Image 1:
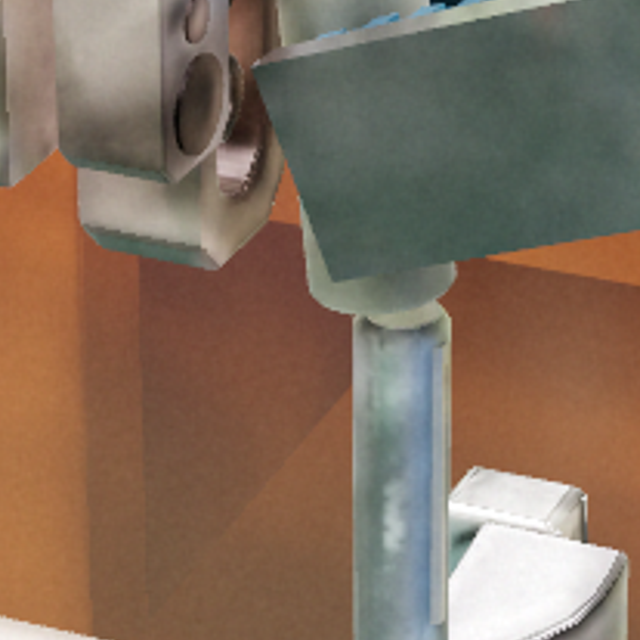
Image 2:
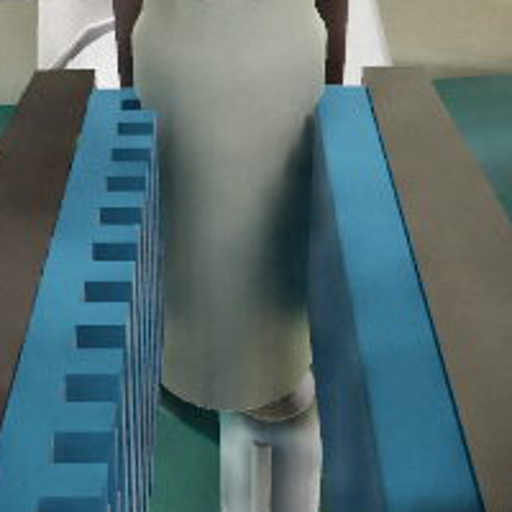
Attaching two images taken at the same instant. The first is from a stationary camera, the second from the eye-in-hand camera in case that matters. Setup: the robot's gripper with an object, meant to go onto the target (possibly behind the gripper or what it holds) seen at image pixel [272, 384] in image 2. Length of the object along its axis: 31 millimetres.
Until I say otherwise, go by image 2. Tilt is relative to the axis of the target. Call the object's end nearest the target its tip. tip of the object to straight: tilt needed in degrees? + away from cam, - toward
+6.3°

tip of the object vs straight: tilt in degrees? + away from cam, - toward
-6.3°

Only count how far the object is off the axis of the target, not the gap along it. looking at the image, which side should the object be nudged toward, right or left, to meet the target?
right

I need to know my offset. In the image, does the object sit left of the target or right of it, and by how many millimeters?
Left of it, 2.9 mm

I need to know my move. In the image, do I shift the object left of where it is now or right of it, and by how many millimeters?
Right of it, 2.9 mm
